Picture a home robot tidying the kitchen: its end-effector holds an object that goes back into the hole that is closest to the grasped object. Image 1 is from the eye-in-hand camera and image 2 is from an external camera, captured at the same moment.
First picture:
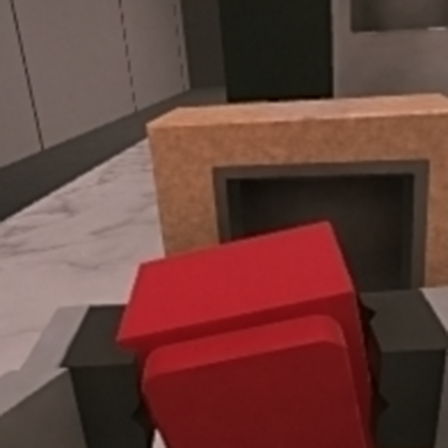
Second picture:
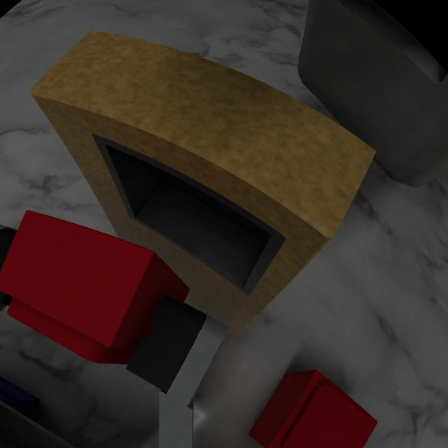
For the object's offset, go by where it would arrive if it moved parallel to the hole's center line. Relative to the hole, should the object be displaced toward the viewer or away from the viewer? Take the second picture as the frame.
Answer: Toward the viewer
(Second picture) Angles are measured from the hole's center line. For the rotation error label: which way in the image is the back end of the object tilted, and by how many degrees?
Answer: Right, 11°
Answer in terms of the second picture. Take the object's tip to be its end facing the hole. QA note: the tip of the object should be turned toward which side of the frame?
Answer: Right
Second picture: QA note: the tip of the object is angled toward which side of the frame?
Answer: Left
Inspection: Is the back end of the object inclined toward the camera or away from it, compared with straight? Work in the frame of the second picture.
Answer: The back end is inclined 4° away from the camera.
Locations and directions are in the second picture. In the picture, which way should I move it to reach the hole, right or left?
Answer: right
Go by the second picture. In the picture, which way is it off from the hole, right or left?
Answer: left
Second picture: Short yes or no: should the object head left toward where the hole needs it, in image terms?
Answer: No
